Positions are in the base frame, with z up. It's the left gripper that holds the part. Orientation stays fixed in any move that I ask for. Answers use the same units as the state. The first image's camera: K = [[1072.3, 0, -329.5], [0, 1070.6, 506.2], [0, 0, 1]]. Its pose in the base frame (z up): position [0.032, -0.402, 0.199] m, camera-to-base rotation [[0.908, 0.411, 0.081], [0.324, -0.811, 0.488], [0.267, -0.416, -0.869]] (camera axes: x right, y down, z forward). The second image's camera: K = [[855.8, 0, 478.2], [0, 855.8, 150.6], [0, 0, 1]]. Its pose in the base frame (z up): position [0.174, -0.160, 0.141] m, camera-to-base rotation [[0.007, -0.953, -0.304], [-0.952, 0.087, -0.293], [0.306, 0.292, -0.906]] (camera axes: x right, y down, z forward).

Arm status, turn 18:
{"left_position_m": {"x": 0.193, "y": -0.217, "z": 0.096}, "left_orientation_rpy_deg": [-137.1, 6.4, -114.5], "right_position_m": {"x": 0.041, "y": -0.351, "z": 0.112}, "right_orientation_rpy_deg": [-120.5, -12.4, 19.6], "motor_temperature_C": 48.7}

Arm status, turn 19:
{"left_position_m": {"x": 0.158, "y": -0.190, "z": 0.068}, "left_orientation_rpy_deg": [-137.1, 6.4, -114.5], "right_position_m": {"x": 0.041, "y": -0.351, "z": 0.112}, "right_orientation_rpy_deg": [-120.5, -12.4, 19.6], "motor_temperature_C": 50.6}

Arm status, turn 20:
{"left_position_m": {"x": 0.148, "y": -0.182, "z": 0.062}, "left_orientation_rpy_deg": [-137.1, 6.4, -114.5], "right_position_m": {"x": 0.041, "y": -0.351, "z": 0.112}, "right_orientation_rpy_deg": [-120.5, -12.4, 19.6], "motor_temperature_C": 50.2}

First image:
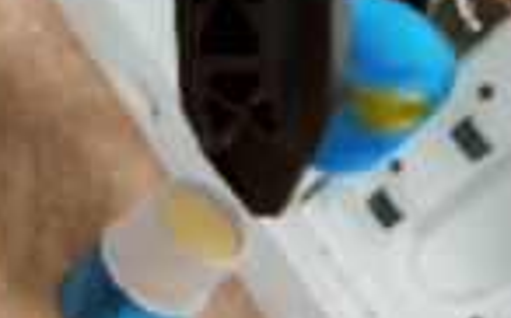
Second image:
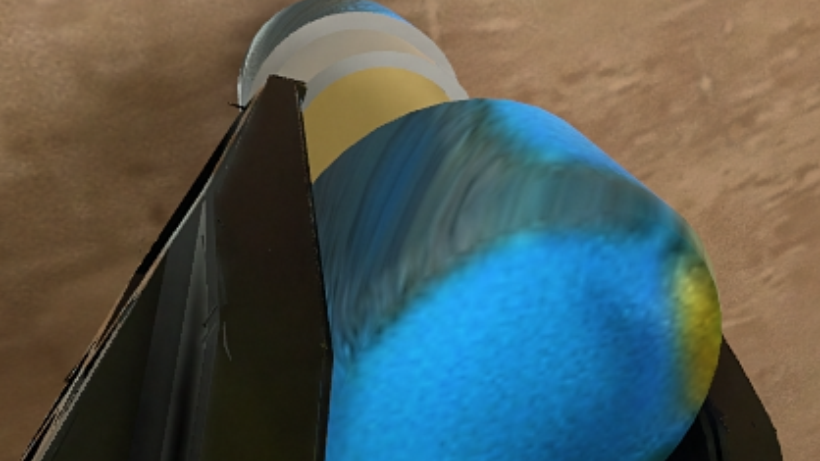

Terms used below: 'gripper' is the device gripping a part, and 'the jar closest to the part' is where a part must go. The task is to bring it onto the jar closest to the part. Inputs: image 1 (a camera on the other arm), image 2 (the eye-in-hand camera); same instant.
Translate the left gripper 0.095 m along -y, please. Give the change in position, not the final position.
{"x": 0.000, "y": -0.095, "z": 0.000}
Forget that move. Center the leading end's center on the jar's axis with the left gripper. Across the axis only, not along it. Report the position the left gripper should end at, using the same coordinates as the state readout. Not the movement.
{"x": 0.148, "y": -0.183, "z": 0.062}
